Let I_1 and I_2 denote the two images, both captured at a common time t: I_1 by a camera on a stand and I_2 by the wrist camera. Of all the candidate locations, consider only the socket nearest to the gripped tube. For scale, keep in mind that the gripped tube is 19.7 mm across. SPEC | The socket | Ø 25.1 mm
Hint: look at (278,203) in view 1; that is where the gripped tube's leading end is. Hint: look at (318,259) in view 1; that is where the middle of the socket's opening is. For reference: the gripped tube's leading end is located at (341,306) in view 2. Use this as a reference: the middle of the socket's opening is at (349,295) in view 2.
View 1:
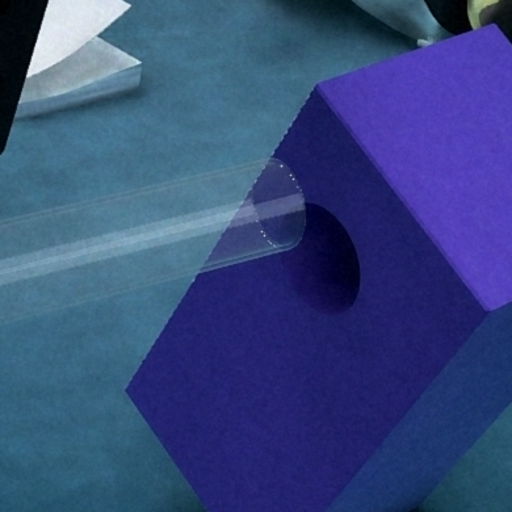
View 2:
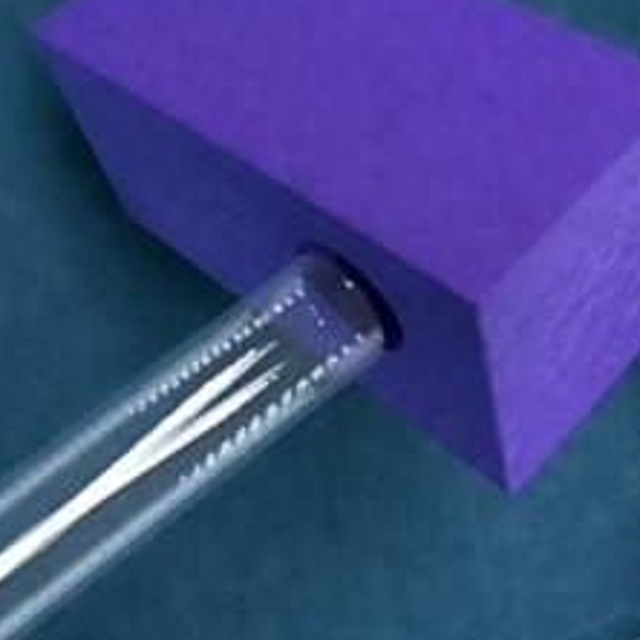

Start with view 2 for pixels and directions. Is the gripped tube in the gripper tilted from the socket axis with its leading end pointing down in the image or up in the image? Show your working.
Leading end at (341,306)
50 mm back along its center line: (80,504)
If it were straight, that would be at (101,531)
The difference has a component of 33.3 px up in the image
At about 6.96 px/mm, that's 33.3 / 6.96 = 4.8 mm
Its rear end leans asin(4.8 / 50) = 6° that way, so its leading end points down in the image
Answer: down

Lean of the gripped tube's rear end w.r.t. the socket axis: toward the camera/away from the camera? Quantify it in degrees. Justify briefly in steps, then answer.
If it were straight, the gripped tube would be seen about 72° from end-on
It's seen about 67° from end-on
Its rear end leans 72 - 67 = 5° toward the camera, so its leading end points away from the camera
Answer: toward, 5°

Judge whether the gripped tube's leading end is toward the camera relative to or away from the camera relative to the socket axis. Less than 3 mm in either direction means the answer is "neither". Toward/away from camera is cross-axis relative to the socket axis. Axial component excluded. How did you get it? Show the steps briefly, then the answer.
View 2: leading end at (341,306), socket at (349,295)
View 1: leading end at (278,203), socket at (318,259)
Let g be the gap along the axis, d the offset away from view 2's camera, and s the offset downward in view 2
s ≈ 0.3 mm
In view 2 it looks 2.1 mm out along the axis: 0.95 g + 0.32 d = 2.1
In view 1 it looks -14.0 mm across the axis (down is positive): 0.98 d + 0.22 s = -14.0
Solving: g = 7.0 mm, d = -14.4 mm
Answer: toward
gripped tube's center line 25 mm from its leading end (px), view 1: (179,228)
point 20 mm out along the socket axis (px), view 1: (248,287)
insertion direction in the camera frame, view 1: [0.74, -0.30, 0.61]
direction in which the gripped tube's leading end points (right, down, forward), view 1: [0.81, -0.22, 0.54]
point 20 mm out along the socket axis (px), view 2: (265,374)
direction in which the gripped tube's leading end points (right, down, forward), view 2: [0.74, -0.57, 0.35]
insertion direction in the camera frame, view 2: [0.70, -0.66, 0.27]
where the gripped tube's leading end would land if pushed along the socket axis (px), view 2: (372,277)
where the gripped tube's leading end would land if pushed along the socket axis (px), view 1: (303,194)
